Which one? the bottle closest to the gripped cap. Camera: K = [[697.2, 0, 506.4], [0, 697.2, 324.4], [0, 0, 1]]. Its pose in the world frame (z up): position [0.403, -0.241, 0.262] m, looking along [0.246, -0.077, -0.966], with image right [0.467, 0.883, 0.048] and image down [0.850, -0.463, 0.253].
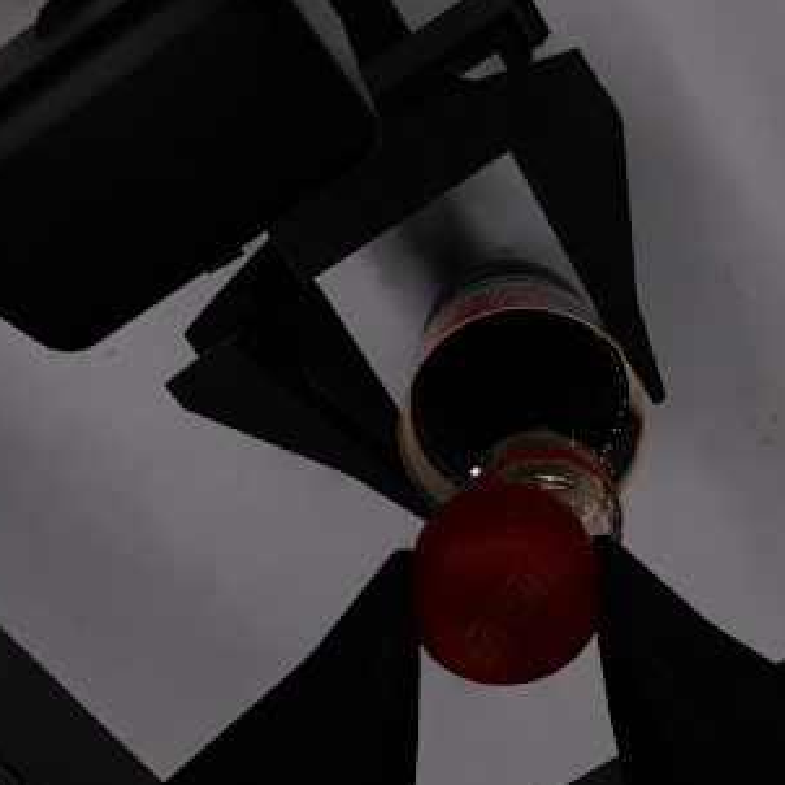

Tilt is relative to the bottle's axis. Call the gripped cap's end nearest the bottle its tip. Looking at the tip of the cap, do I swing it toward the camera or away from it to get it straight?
Away
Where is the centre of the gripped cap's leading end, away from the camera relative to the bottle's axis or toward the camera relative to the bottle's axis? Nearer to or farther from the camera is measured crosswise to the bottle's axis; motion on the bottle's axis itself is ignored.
Toward
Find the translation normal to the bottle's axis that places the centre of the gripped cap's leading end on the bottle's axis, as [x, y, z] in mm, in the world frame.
[5.4, 5.9, 0.0]
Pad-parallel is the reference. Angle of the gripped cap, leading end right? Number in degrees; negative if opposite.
0
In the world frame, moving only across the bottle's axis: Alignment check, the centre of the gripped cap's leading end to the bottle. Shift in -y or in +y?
+y
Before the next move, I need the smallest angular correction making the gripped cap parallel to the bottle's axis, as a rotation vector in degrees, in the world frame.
[-1, -2, 0]
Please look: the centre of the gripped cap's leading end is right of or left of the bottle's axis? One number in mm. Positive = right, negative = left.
-7.4
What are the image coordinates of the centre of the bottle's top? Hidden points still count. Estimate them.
[548, 565]
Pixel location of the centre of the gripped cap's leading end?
[503, 561]
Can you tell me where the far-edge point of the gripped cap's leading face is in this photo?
[513, 634]
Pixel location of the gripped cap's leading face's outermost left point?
[413, 573]
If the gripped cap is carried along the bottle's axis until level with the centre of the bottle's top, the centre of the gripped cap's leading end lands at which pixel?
[503, 556]
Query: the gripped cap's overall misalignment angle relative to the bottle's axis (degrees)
2°
